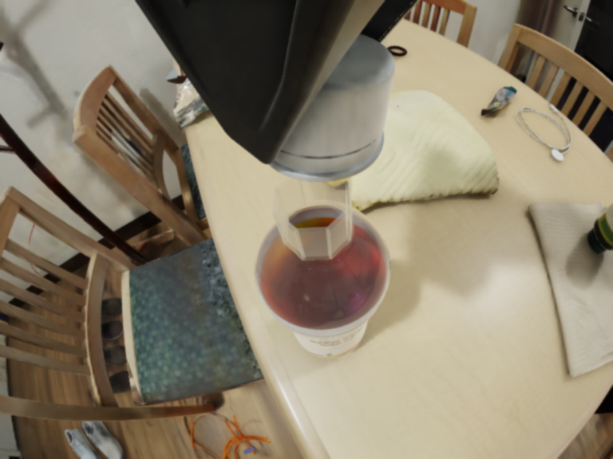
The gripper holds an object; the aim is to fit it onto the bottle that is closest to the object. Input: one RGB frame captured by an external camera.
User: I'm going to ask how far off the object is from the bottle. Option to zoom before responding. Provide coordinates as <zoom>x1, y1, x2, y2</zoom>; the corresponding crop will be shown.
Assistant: <zoom>190, 60, 420, 290</zoom>
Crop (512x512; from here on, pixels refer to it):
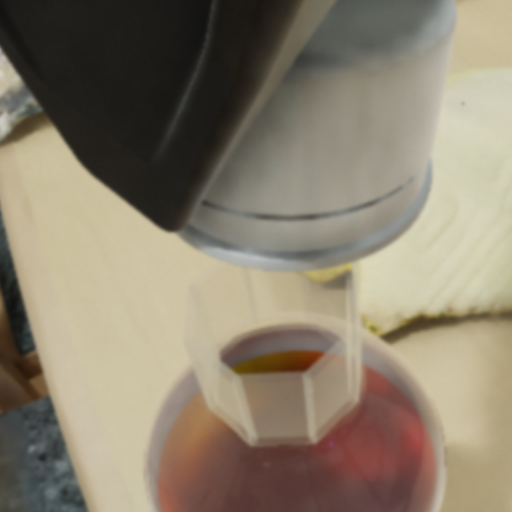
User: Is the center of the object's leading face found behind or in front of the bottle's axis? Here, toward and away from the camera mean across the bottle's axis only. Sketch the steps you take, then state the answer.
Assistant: Leading end at (290, 166), bottle at (270, 306)
Gap along the axis ≈ 21.9 mm
Pushed straight on, it lands at (303, 286)
Its miss has a component of 15.0 px away from the viewer
Scale that way ≈ 5.57 px/mm
Offset = 15.0 / 5.57 = 2.7 mm
Answer: Behind
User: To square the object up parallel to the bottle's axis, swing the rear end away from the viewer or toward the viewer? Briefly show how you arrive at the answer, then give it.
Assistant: If it were straight, the object would be seen about 51° from end-on
It's seen about 49° from end-on
Its rear end leans 51 - 49 = 2° toward the viewer, so its leading end points away from the viewer
Answer: Away
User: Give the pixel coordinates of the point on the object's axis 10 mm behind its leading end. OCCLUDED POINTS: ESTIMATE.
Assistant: (288, 95)
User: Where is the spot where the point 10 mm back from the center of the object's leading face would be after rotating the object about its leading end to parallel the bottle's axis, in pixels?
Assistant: (282, 94)
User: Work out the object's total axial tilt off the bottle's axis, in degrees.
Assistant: 4°
